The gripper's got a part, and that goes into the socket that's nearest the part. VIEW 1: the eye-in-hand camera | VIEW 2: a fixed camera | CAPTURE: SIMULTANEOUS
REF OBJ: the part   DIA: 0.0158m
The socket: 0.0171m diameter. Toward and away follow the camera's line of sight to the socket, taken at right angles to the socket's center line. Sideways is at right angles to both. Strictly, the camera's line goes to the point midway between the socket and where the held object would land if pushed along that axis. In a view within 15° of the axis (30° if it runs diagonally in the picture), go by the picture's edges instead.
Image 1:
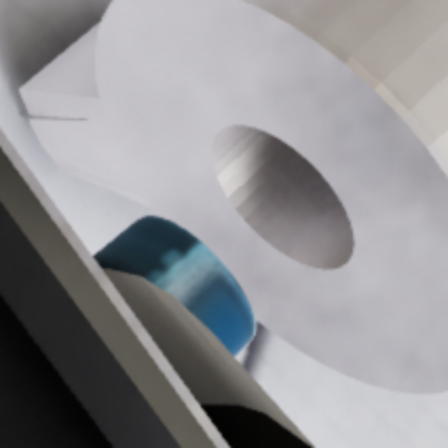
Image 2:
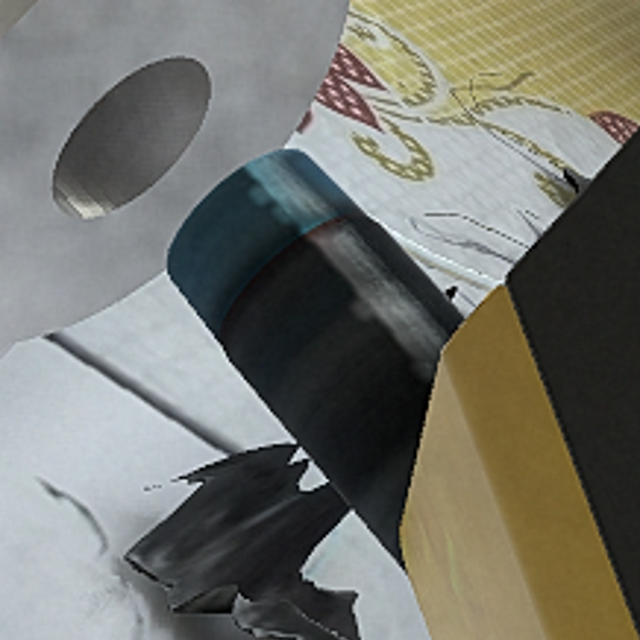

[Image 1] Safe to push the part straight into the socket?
No. Move the part 3.3 mm further from the camera. Then push it straight in.
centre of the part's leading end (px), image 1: (194, 279)
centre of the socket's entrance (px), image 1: (280, 198)
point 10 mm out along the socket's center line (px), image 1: (210, 264)
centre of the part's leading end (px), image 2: (237, 217)
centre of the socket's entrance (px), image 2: (132, 140)
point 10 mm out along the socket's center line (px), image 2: (201, 216)
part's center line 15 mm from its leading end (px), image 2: (351, 347)
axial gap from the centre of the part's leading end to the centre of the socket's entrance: 13.7 mm
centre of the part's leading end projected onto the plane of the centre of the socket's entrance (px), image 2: (139, 111)
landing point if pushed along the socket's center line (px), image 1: (293, 186)
